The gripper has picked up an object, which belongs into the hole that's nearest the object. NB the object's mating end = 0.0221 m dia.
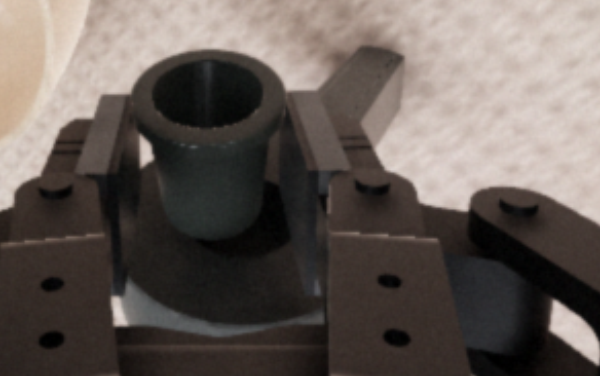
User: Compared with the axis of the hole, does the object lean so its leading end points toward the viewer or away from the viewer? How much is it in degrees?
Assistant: 2° away
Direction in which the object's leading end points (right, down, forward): [0.06, 0.82, 0.56]
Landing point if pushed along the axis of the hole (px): (213, 216)
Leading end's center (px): (212, 206)
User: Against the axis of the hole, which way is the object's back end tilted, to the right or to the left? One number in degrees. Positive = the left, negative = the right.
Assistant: -1
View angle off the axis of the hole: 46°
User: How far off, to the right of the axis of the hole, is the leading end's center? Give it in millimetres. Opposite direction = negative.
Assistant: -6.4
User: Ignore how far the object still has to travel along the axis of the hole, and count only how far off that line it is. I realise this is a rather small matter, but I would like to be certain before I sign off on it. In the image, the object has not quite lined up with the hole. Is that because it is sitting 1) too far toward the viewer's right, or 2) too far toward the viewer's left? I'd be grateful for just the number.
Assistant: 2
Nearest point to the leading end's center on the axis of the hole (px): (242, 204)
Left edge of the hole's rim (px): (186, 217)
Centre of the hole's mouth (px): (243, 214)
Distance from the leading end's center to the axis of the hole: 6.4 mm
